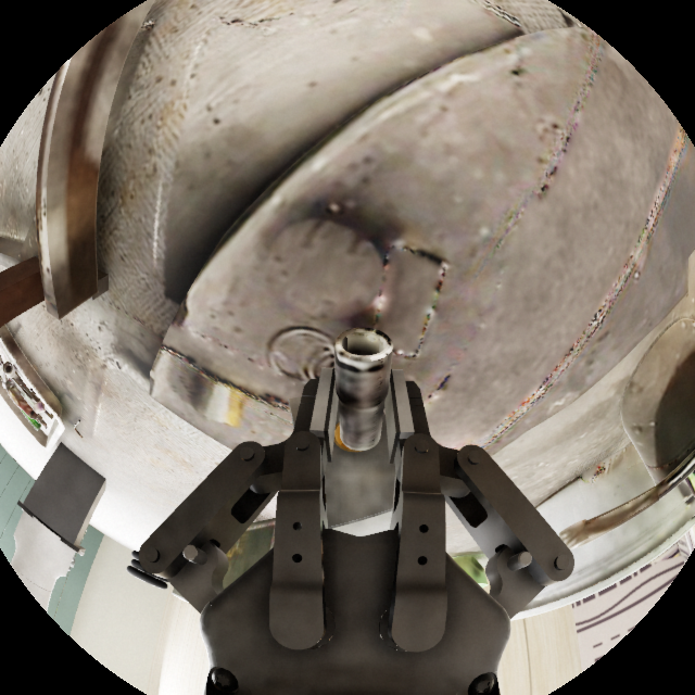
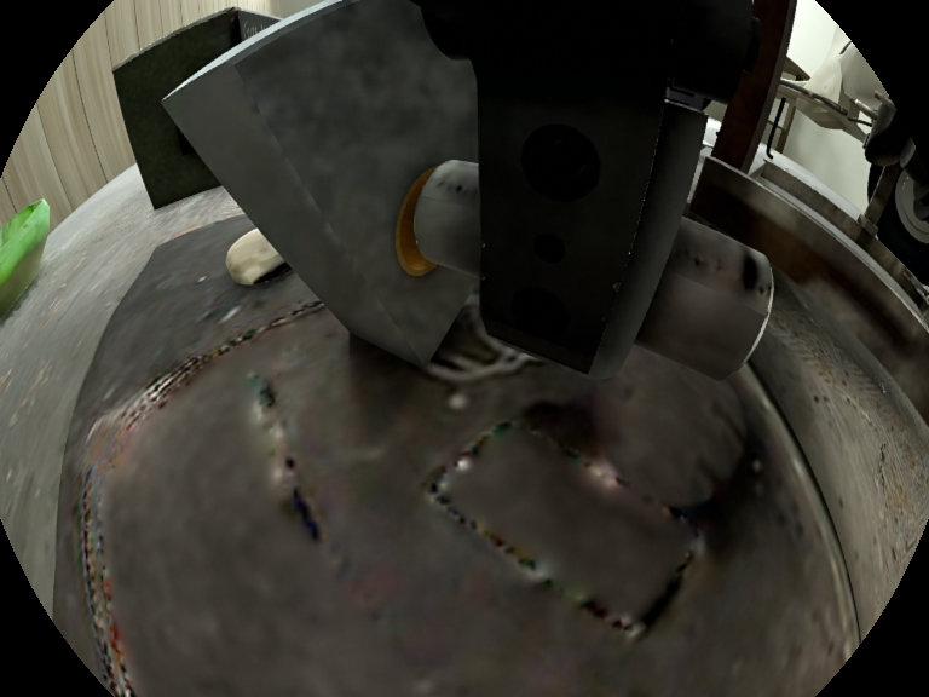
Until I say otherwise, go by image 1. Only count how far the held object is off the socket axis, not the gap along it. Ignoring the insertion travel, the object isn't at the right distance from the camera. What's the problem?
It's too close to the camera.

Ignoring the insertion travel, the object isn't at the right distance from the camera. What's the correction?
Move it farther from the camera.

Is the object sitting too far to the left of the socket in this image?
No

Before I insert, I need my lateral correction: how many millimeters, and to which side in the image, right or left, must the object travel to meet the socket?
2.7 mm, left

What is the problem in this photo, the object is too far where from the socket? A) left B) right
B
